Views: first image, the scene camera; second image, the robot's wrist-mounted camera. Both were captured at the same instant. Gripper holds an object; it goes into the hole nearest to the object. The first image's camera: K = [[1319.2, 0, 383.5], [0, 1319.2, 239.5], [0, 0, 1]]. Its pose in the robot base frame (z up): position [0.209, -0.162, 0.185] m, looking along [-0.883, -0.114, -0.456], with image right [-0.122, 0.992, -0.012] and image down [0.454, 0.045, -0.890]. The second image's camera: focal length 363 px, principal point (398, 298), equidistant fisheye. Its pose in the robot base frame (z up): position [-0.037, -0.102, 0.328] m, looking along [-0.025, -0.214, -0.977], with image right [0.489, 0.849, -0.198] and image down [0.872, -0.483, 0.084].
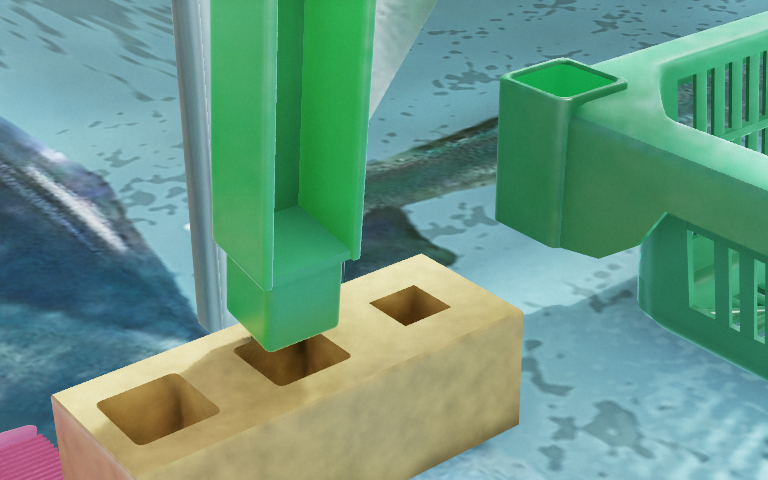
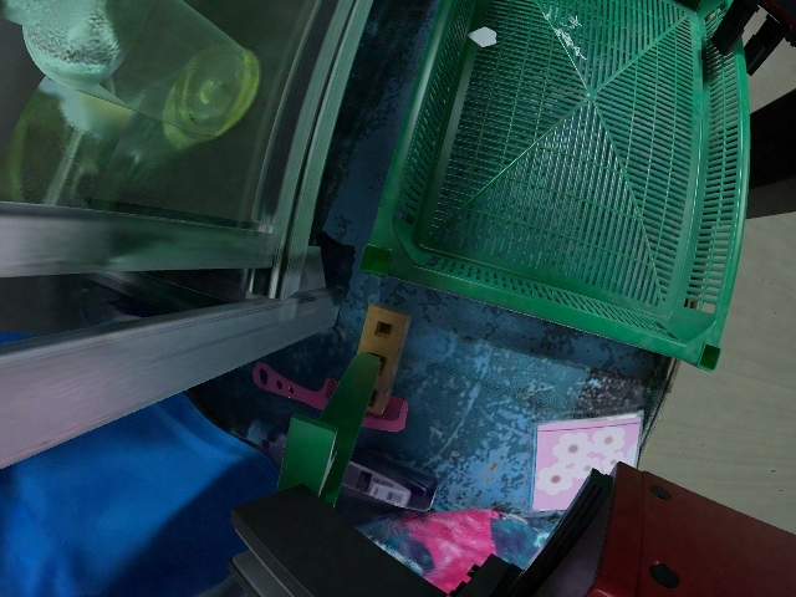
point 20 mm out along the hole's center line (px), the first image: (287, 263)
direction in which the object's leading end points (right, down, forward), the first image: [-0.06, 0.82, 0.57]
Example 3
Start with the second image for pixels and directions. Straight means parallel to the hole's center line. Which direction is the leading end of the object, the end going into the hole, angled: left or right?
left
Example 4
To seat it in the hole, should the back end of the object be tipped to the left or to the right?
left
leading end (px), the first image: (282, 319)
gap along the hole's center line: 5.4 mm
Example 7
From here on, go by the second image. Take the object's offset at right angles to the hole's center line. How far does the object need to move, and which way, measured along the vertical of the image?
1.9 mm toward the bottom
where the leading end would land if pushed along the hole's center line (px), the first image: (283, 343)
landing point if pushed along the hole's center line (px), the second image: (369, 361)
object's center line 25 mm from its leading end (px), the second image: (363, 373)
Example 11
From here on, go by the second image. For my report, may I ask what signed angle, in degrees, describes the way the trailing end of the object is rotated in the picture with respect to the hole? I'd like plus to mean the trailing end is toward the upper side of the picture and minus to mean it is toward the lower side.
-3.4°
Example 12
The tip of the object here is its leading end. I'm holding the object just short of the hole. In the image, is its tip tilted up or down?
Up
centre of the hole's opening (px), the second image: (374, 364)
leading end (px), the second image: (368, 363)
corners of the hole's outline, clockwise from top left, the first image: (230, 349), (302, 321), (354, 356), (279, 387)
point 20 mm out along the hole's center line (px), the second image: (367, 370)
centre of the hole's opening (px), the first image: (291, 353)
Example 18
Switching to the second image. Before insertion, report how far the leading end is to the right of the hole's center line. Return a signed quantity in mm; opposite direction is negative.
-3.7
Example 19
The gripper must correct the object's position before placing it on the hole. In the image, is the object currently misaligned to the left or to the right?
To the left
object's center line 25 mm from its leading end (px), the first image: (285, 213)
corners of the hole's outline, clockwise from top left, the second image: (366, 351), (386, 357), (381, 376), (362, 370)
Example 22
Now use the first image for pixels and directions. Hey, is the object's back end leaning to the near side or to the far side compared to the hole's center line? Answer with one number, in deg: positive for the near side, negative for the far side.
7.9
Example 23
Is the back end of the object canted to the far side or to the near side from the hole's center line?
near side
